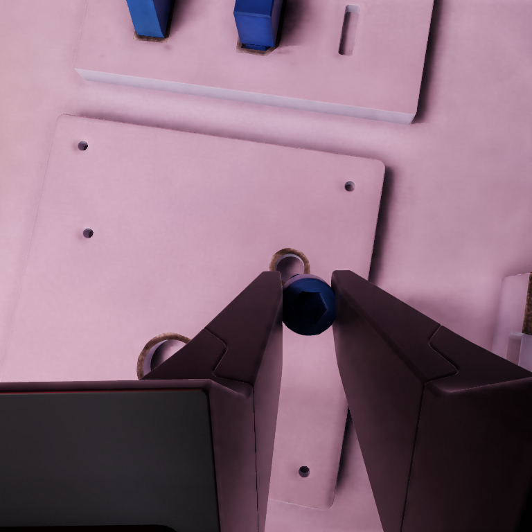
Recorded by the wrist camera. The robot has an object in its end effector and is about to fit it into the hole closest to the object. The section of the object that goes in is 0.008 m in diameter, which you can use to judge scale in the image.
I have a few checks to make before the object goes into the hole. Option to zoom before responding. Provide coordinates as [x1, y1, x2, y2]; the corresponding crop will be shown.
[250, 230, 370, 350]
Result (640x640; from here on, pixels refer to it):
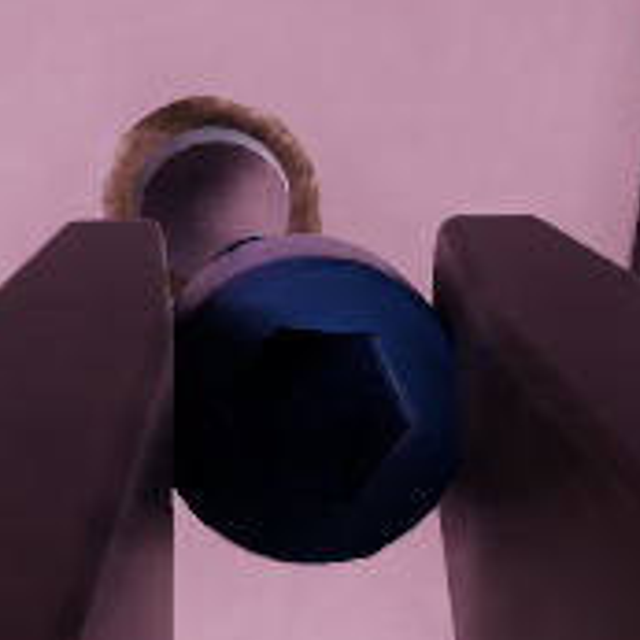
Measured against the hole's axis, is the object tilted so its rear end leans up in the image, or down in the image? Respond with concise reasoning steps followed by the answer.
Bottom at (267, 313)
20 mm back along its center line: (297, 379)
If it were straight, that would be at (259, 292)
The difference has a component of 87.3 px down in the image
At about 23.54 px/mm, that's 87.3 / 23.54 = 3.7 mm
Its rear end leans asin(3.7 / 20) = 11° that way, so its bottom points up in the image
=> Down
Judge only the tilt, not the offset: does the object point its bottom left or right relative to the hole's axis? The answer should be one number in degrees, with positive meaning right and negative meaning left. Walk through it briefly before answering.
Bottom at (267, 313)
20 mm back along its center line: (297, 379)
If it were straight, that would be at (259, 292)
The difference has a component of 37.2 px right
At about 23.58 px/mm, that's 37.2 / 23.58 = 1.6 mm
Its rear end leans asin(1.6 / 20) = 5° that way, so its bottom points left
=> -5
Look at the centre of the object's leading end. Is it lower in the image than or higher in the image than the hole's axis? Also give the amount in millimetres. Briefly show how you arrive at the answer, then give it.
Bottom at (267, 313), hole at (211, 203)
Gap along the axis ≈ 23.6 mm
Pushed straight in, it lands at (274, 332)
Its miss has a component of 129.5 px down in the image
Scale that way ≈ 16.86 px/mm
Offset = 129.5 / 16.86 = 7.7 mm
=> Lower, 7.7 mm
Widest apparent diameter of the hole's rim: 158 px
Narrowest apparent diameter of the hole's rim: 155 px
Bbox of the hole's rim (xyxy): [132, 125, 290, 281]
